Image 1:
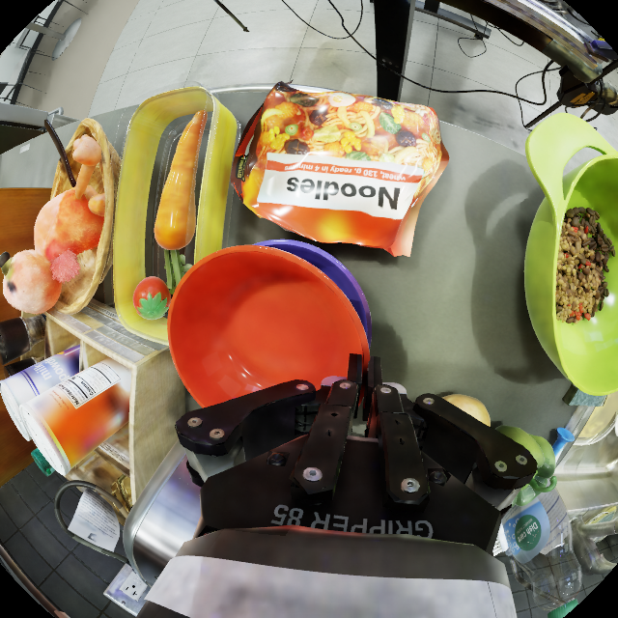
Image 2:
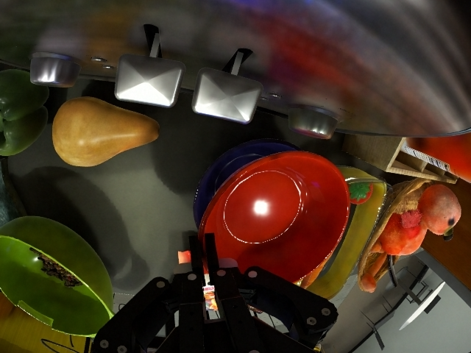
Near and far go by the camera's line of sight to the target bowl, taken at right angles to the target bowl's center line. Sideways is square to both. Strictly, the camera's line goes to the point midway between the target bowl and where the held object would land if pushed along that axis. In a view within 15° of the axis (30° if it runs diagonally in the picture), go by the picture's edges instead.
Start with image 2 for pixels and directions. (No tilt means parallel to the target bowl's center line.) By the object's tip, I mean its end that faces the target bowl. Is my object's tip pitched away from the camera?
Yes.
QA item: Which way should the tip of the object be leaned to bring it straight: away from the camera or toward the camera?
The tip should be leaned 2° toward the camera.
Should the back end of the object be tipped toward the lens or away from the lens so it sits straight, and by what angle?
Away from the lens, 2°
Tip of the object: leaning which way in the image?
Left
